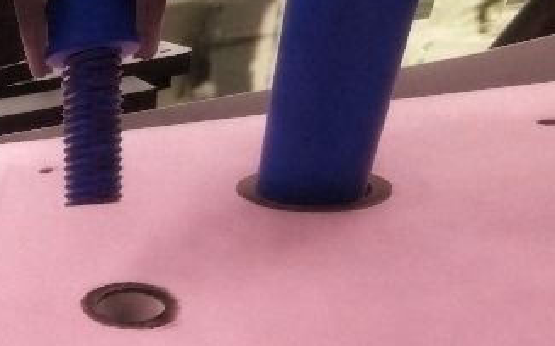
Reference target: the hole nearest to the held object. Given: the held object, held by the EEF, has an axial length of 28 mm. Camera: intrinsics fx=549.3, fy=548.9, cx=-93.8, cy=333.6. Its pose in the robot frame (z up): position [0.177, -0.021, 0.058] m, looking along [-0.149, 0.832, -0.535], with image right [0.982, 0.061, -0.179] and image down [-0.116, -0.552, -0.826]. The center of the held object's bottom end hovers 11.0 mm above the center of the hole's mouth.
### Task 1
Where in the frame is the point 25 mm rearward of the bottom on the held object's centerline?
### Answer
(90, 17)
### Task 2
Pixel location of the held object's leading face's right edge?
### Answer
(123, 202)
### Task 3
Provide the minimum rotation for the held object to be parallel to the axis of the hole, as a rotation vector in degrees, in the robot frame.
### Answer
[23, -4, 0]
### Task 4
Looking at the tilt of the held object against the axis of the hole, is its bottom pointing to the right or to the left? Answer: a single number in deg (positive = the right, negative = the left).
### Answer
2
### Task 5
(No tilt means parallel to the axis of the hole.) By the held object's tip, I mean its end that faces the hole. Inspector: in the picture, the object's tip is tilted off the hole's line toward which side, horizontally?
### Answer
Right
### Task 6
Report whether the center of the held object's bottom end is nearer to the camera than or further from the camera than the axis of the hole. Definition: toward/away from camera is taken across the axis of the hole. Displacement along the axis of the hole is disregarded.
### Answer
further
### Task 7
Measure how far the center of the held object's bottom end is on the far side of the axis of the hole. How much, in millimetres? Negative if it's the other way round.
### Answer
9.8
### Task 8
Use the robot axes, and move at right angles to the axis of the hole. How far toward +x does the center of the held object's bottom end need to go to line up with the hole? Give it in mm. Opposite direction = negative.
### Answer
2.7
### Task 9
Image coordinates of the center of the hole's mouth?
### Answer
(130, 304)
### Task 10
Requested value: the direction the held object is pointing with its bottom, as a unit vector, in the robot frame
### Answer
[-0.07, -0.38, -0.92]
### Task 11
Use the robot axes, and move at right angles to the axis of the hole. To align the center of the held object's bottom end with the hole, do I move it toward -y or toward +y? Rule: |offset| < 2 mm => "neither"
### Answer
-y
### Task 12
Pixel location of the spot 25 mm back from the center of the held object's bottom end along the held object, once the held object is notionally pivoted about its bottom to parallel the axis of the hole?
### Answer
(93, 7)
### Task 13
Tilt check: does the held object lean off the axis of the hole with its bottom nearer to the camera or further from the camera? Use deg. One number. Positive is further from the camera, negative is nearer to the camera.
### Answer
-23
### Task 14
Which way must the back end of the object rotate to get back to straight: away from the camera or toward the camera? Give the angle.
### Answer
Toward the camera, 23°
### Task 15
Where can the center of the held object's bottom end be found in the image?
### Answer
(93, 204)
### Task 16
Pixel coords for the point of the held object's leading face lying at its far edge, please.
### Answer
(94, 205)
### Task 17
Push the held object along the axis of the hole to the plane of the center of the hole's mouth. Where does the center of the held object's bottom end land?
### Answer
(93, 271)
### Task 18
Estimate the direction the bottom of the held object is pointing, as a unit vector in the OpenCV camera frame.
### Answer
[0.08, 0.98, 0.18]
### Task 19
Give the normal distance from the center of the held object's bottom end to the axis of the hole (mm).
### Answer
11.1 mm
